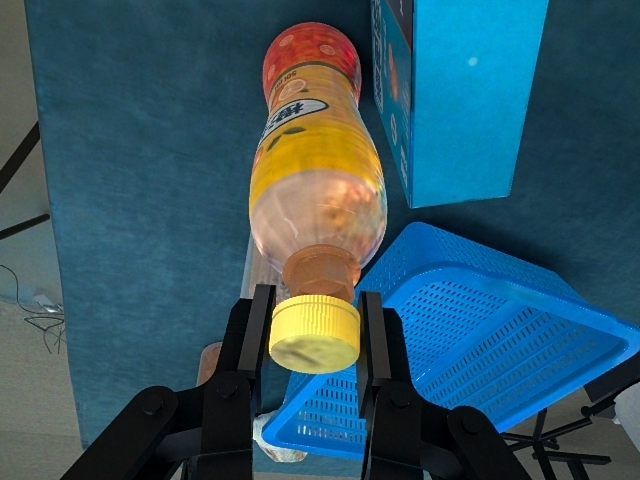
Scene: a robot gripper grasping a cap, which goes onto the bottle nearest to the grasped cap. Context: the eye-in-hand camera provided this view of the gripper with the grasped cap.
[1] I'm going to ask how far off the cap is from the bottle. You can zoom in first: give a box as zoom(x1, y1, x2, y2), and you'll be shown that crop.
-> zoom(260, 200, 430, 370)
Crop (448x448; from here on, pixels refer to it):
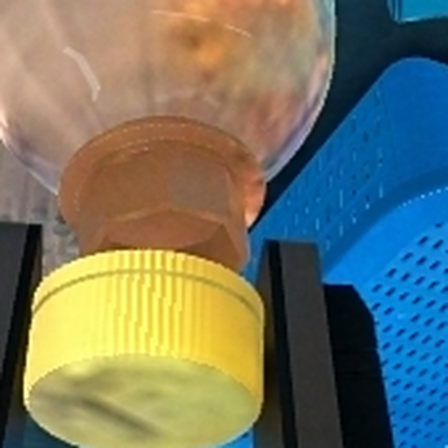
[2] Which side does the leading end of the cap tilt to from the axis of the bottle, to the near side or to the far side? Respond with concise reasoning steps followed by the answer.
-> If it were straight, the cap would be seen about 54° from end-on
It's seen about 60° from end-on
Its back end leans 60 - 54 = 6° to the far side, so its leading end points to the near side
Answer: Near side
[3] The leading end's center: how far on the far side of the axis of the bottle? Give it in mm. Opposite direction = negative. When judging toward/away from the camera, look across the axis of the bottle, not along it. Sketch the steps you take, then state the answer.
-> Leading end at (148, 312), bottle at (165, 259)
Gap along the axis ≈ 15.9 mm
Pushed straight on, it lands at (142, 219)
Its miss has a component of 41.5 px to the near side
Scale that way ≈ 4.47 px/mm
Offset = 41.5 / 4.47 = 9.3 mm
Answer: -9.3
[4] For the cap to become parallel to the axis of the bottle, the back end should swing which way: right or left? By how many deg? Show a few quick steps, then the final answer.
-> Leading end at (148, 312)
10 mm back along its center line: (145, 382)
If it were straight, that would be at (151, 377)
The difference has a component of 7.1 px left
At about 7.98 px/mm, that's 7.1 / 7.98 = 0.9 mm
Its back end leans asin(0.9 / 10) = 5° that way, so its leading end points right
Answer: Right, 5°
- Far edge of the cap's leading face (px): (153, 367)
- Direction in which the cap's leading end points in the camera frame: [0.03, -0.76, 0.64]
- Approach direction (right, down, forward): [-0.05, -0.69, 0.72]
